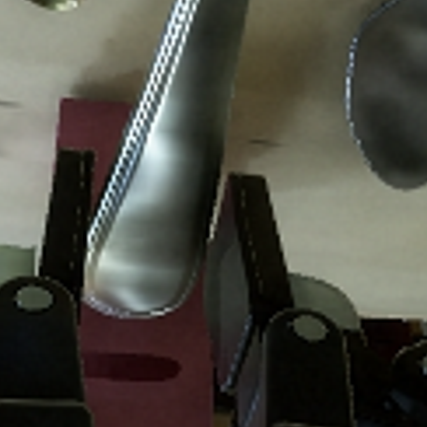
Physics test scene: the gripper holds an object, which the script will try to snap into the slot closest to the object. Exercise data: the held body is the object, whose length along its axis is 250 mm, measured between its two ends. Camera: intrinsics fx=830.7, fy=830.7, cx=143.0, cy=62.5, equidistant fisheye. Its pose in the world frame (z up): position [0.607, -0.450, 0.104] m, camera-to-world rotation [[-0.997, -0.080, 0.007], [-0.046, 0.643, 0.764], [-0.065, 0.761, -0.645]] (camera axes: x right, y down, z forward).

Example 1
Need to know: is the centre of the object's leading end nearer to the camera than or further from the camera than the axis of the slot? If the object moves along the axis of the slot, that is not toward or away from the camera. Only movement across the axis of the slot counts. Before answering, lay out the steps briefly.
Leading end at (127, 312), slot at (123, 366)
Gap along the axis ≈ 14.9 mm
Pushed straight in, it lands at (121, 336)
Its miss has a component of 28.2 px further from the camera
Scale that way ≈ 4.09 px/mm
Offset = 28.2 / 4.09 = 6.9 mm
Final answer: Further
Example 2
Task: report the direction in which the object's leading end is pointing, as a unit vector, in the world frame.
[0.10, 0.98, 0.18]
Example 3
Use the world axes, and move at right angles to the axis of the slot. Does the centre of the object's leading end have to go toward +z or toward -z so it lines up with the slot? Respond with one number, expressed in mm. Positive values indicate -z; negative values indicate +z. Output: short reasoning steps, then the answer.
Move to the right ≈ 2.3 mm, along [-0.98, 0.06, 0.16]
Move further from the camera ≈ -6.9 mm, along [-0.16, 0.01, -0.99]
z: 2.3 × 0.16 + -6.9 × -0.99 = 7.2 mm
Final answer: -7.2
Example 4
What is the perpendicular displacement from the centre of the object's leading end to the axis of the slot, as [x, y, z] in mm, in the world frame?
[-1.1, 0.1, 7.2]
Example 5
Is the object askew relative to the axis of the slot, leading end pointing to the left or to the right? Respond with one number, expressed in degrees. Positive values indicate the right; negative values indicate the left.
0
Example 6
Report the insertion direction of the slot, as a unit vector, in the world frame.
[0.07, 1.00, 0.00]
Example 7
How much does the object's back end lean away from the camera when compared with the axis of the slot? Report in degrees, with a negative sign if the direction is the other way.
10
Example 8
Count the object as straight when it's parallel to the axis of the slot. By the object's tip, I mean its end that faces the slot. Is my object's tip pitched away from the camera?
No.
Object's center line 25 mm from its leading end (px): (146, 241)
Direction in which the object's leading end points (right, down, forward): [-0.16, 0.76, 0.63]
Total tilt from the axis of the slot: 10°
